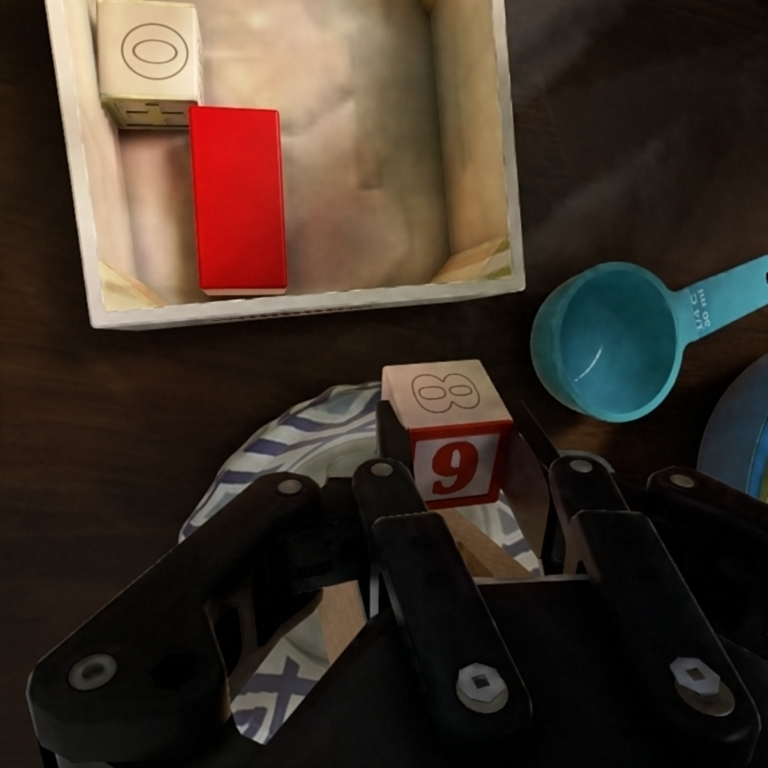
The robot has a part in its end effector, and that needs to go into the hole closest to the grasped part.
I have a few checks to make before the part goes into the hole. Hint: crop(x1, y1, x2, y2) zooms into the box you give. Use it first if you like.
crop(310, 310, 590, 590)
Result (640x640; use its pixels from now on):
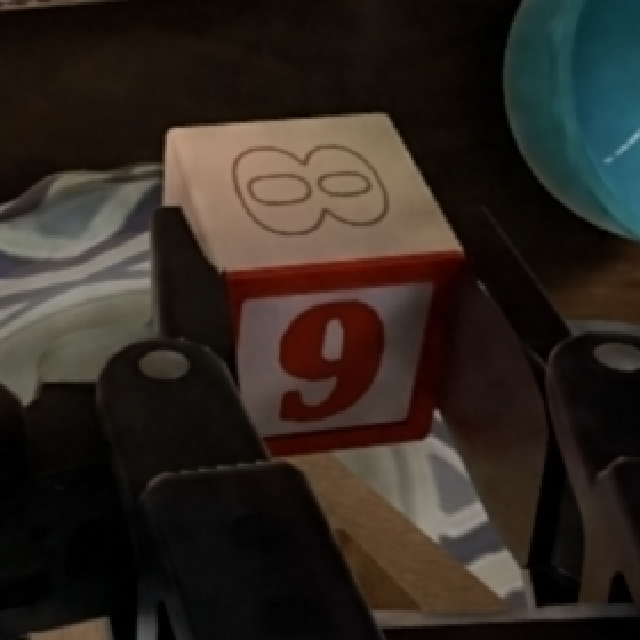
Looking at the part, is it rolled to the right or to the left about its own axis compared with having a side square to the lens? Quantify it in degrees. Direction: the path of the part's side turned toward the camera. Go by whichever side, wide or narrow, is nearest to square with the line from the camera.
Right, 20°
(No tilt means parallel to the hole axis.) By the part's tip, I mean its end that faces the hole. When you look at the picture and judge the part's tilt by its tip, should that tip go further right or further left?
The tip should go further right.
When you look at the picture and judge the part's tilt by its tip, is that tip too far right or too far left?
The tip is too far left.
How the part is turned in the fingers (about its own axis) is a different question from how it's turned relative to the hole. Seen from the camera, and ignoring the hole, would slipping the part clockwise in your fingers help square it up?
Yes
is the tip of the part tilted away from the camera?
yes
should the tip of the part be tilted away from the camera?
no
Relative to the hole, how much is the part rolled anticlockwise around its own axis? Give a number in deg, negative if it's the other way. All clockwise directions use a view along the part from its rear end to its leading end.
+1
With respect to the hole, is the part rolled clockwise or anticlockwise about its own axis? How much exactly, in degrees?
Anticlockwise, 1°
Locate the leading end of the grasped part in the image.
[286, 369]
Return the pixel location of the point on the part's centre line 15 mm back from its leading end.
[297, 279]
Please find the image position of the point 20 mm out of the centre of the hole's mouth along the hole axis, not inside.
[284, 414]
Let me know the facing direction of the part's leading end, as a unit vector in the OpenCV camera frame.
[-0.04, 0.81, 0.58]
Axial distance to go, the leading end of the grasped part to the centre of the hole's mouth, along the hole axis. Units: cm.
2.58 cm
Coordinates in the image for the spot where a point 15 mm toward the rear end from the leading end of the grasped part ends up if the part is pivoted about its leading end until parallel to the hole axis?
[295, 252]
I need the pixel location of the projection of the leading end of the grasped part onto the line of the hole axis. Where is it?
[288, 369]
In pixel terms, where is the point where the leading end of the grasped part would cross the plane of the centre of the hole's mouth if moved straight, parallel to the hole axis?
[270, 566]
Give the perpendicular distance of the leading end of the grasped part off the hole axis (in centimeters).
0.03 cm
